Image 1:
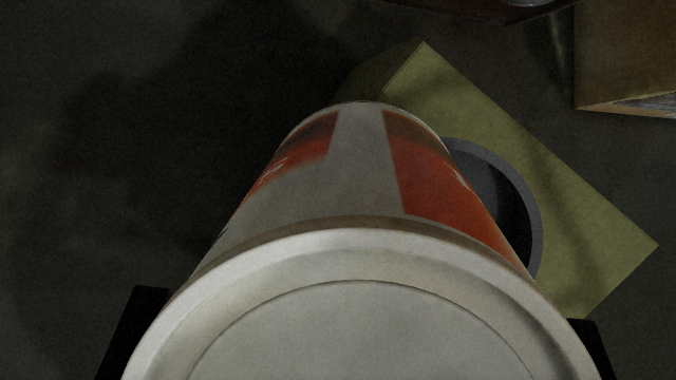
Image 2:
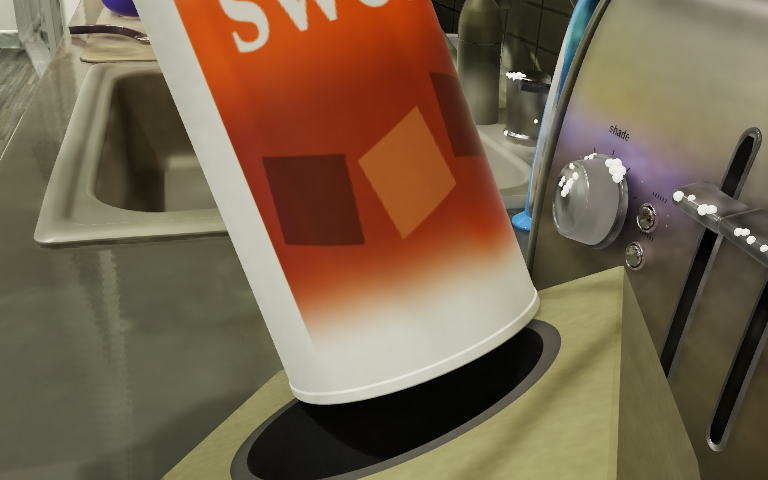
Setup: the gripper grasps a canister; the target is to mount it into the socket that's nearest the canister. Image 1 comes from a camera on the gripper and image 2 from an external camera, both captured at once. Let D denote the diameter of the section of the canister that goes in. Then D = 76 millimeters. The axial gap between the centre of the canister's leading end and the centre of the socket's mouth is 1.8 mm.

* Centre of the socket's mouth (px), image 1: (433, 243)
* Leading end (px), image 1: (361, 197)
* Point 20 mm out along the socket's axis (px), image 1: (436, 260)
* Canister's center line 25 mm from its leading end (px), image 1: (361, 213)
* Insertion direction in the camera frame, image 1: [0.06, -0.24, 0.97]
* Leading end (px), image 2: (414, 341)
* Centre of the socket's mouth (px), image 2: (393, 393)
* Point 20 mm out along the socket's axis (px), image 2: (362, 320)
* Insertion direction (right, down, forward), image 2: [0.38, 0.92, 0.11]
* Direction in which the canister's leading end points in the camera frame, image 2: [0.35, 0.93, 0.13]
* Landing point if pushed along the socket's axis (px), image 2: (416, 346)
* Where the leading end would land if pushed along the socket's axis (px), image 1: (361, 196)

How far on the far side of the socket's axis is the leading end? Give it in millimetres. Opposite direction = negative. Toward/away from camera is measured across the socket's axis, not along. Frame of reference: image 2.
+32.6

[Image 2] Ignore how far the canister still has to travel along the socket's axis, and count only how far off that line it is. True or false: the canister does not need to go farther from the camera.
True

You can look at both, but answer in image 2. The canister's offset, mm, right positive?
10.7 mm

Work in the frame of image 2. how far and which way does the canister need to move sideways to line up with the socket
10.7 mm left

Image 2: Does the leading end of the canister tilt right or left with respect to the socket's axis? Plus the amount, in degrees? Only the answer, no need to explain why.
1 degree left

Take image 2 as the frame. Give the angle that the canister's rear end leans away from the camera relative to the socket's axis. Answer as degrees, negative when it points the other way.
-1

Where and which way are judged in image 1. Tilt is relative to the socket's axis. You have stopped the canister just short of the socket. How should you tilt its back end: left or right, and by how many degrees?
Left, 2°

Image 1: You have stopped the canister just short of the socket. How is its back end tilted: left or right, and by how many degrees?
Right, 2°
